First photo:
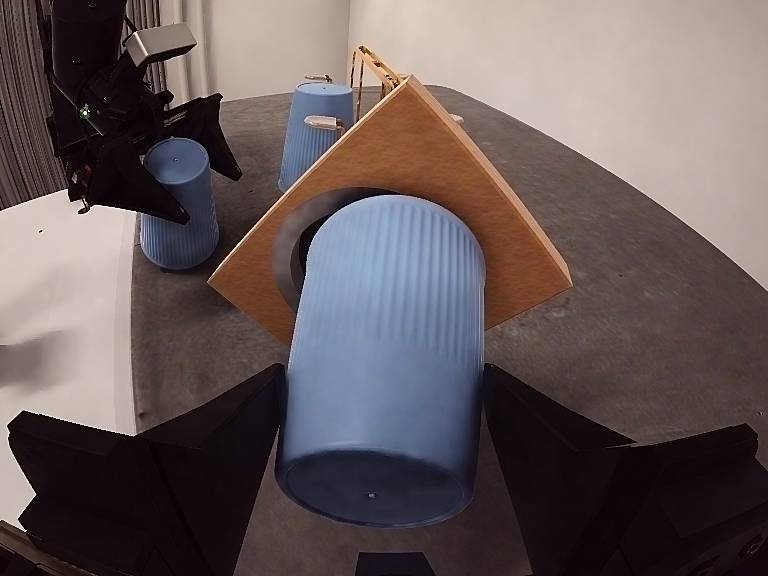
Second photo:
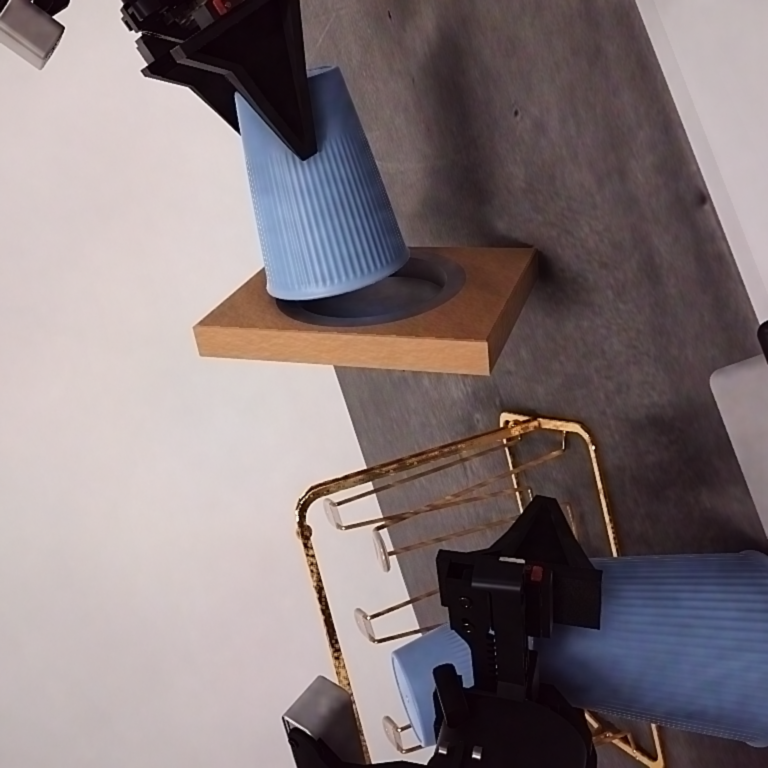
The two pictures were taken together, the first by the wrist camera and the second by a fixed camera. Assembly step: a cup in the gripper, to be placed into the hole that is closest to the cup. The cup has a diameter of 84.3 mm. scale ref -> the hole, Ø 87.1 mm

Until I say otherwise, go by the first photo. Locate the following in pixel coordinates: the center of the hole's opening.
[371, 284]

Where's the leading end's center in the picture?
[395, 277]

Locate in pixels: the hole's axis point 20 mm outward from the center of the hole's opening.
[362, 311]

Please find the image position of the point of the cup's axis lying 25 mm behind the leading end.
[391, 311]

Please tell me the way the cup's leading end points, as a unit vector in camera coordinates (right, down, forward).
[0.08, -0.59, 0.80]

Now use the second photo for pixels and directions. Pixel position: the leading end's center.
[338, 270]

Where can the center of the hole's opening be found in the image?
[370, 284]

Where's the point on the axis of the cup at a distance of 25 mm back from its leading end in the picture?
[327, 229]

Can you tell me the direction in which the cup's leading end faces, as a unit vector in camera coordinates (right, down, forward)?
[0.23, 0.87, 0.43]

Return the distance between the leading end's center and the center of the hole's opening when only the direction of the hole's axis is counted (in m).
0.0081 m

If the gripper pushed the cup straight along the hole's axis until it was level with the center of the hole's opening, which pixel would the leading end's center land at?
[340, 283]

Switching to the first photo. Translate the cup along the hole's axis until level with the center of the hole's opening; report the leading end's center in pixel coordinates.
[397, 266]

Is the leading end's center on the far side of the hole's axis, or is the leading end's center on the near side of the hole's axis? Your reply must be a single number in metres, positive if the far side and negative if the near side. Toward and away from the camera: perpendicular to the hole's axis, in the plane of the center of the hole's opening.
-0.0154

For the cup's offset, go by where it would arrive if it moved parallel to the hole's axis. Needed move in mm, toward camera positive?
-15.4 mm

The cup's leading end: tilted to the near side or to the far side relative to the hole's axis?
far side

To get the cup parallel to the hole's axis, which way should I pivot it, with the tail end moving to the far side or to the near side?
far side

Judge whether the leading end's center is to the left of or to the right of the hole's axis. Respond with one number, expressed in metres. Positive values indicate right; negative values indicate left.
+0.0105

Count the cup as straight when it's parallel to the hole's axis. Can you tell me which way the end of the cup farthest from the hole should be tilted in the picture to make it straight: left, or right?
Left

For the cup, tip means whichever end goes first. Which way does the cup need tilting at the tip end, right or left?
Right

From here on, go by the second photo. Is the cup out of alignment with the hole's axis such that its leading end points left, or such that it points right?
right
